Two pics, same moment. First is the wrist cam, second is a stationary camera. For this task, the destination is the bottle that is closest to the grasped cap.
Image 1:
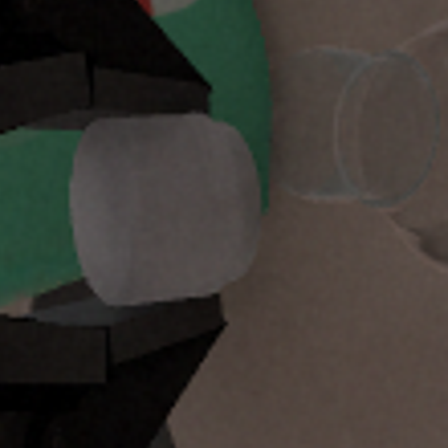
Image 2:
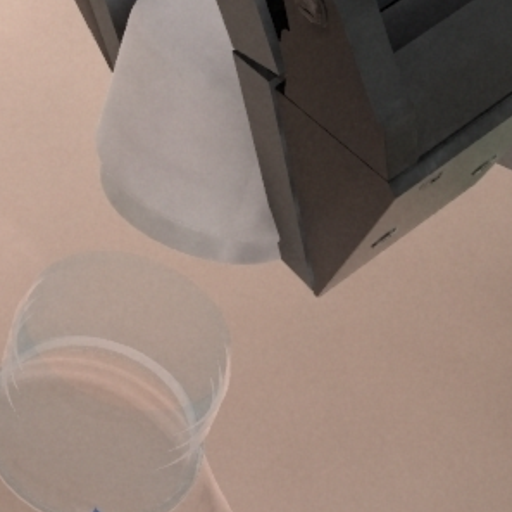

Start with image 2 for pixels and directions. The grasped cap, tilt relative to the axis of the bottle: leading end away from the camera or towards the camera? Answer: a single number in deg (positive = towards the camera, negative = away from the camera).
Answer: 5
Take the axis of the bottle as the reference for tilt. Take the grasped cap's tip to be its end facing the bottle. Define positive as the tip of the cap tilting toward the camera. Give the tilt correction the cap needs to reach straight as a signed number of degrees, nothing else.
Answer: -5
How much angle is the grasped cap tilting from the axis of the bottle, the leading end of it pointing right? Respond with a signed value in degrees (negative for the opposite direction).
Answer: 2
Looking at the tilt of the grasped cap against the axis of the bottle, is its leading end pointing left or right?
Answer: right
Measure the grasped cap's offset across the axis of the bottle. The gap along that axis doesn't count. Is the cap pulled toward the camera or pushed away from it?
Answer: pushed
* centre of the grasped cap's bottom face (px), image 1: [221, 201]
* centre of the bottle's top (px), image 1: [312, 122]
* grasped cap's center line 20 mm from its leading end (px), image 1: [121, 210]
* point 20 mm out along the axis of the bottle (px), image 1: [212, 114]
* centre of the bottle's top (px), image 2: [125, 336]
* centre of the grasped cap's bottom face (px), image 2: [204, 196]
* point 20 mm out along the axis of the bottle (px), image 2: [171, 209]
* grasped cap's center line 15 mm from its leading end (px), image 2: [236, 99]
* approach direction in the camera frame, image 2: [-0.26, 0.81, 0.53]
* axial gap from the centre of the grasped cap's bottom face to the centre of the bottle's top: 7.3 mm
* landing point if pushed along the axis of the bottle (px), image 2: [189, 237]
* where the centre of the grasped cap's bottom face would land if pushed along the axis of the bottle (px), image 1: [254, 202]
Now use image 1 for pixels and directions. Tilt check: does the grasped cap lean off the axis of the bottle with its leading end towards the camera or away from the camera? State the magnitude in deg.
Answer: towards, 2 degrees
